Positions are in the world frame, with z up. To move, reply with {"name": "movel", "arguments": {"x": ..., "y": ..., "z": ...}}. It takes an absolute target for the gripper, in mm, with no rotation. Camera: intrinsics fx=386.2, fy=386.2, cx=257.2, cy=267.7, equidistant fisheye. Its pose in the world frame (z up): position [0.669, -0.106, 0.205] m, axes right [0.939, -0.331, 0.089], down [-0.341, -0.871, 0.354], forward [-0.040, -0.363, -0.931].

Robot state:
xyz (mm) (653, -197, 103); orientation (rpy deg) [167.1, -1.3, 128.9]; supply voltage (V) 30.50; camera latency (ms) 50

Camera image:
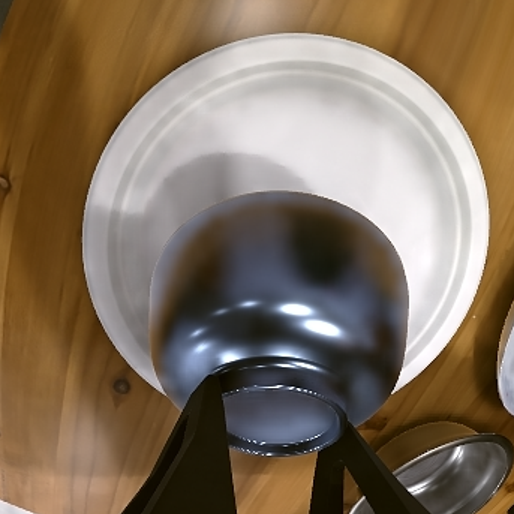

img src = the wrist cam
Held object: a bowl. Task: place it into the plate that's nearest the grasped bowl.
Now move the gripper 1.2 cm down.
{"name": "movel", "arguments": {"x": 653, "y": -197, "z": 91}}
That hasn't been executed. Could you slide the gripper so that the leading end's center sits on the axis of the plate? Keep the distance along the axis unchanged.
{"name": "movel", "arguments": {"x": 673, "y": -197, "z": 103}}
